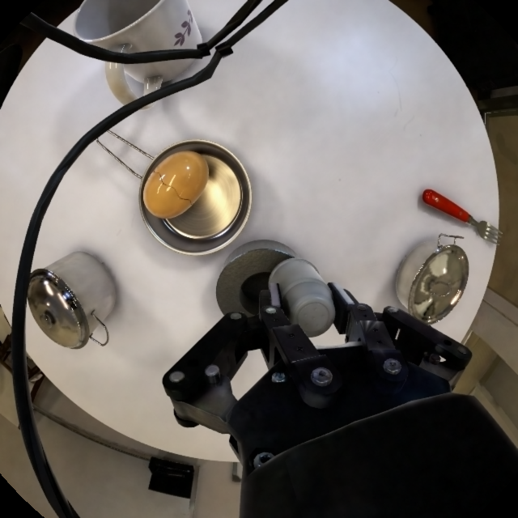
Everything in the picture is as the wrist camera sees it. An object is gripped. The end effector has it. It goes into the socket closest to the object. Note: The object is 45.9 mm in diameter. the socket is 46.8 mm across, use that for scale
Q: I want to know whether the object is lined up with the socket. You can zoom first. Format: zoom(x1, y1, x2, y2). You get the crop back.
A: zoom(190, 220, 360, 390)
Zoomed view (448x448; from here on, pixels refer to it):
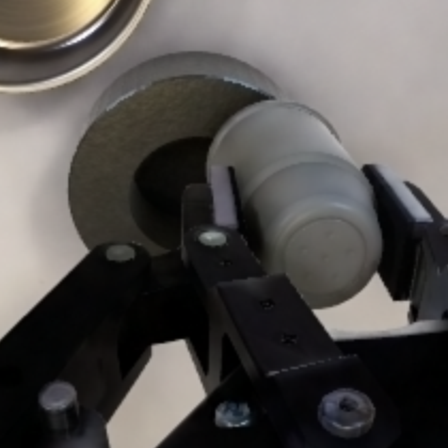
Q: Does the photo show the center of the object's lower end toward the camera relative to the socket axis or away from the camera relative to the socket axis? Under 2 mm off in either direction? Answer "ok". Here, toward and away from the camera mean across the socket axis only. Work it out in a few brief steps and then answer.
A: Leading end at [275, 166], socket at [196, 198]
Gap along the axis ≈ 5.6 mm
Pushed straight in, it lands at [272, 159]
Its miss has a component of 20.9 px toward the camera
Scale that way ≈ 2.58 px/mm
Offset = 20.9 / 2.58 = 8.1 mm
Answer: Toward
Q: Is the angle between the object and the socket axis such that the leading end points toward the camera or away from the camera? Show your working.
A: If it were straight, the object would be seen about 28° from end-on
It's seen about 19° from end-on
Its rear end leans 28 - 19 = 9° toward the camera, so its leading end points away from the camera
Answer: Away
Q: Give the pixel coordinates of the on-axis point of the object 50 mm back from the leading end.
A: [305, 222]
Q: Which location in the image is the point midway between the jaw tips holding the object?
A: [294, 195]
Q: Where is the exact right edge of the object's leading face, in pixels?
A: [341, 150]
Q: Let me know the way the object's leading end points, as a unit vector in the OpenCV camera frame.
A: [-0.01, -0.18, 0.98]
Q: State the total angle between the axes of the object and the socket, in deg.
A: 9°
